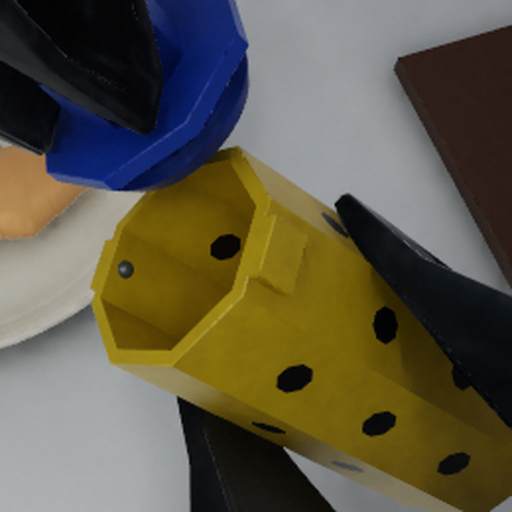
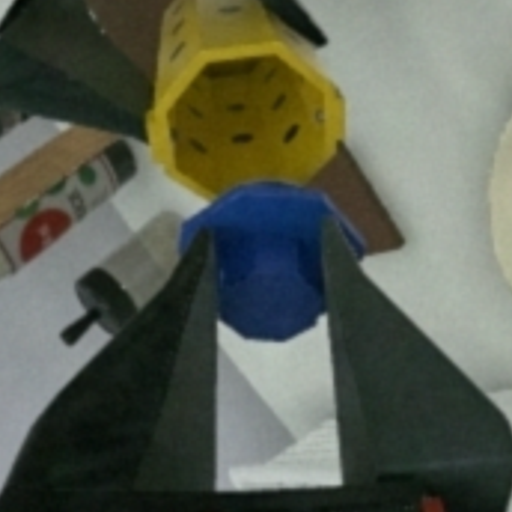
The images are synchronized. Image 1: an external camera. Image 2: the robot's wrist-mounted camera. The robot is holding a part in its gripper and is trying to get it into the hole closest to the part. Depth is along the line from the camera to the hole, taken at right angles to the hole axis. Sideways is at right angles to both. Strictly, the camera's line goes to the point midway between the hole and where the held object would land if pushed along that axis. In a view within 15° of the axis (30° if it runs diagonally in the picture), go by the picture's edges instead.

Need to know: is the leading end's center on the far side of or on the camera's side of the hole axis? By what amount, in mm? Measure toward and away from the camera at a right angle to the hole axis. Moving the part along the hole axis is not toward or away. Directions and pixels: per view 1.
14.4 mm to the far side
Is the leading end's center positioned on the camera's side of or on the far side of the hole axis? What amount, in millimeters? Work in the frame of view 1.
14.4 mm to the far side
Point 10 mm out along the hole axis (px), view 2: (252, 147)
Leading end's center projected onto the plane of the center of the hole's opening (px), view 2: (265, 217)
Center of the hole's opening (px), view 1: (171, 256)
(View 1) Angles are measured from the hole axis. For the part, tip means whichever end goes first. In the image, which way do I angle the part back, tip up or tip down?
Tip up
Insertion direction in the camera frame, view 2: [-0.20, -0.63, 0.75]
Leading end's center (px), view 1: (177, 120)
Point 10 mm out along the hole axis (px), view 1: (134, 234)
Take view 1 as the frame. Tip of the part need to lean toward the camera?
Yes
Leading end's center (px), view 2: (268, 231)
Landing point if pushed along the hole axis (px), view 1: (201, 137)
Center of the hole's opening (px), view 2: (248, 130)
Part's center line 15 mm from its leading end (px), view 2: (269, 269)
